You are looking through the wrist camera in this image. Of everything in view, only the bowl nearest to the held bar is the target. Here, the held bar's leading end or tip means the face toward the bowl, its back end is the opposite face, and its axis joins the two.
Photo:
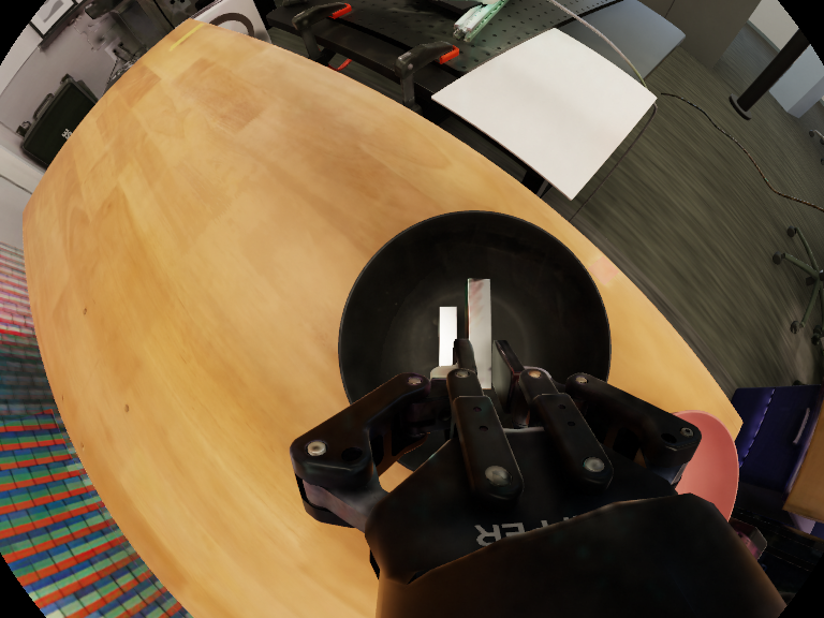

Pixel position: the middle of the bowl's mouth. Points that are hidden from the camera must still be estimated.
(483, 343)
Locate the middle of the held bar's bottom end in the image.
(476, 334)
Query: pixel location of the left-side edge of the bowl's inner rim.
(340, 344)
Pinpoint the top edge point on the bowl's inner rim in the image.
(476, 212)
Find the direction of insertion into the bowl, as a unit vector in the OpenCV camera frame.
[0.05, 0.19, 0.98]
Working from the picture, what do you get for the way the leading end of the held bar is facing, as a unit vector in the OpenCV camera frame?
[0.02, 0.18, 0.98]
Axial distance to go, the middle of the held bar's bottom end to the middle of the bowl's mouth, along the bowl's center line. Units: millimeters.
Can't tell exactly when looking along the axis: probably 0 to 15 mm. A side view would help.
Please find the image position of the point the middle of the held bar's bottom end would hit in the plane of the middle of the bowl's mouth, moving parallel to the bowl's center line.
(473, 336)
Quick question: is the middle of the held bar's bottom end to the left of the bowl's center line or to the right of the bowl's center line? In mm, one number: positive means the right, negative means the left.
-6
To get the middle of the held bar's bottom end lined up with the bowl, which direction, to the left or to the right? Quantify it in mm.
Right, 6 mm
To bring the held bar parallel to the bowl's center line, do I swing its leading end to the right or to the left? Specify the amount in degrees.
Right, 2°
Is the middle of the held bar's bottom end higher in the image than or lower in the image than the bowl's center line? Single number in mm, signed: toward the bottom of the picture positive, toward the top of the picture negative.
-4
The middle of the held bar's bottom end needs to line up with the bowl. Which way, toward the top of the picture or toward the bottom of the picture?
Down
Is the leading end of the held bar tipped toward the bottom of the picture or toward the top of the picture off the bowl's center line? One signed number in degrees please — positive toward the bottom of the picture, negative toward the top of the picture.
-1
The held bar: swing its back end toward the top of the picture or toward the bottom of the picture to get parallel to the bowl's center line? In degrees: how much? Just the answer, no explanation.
Up, 1°
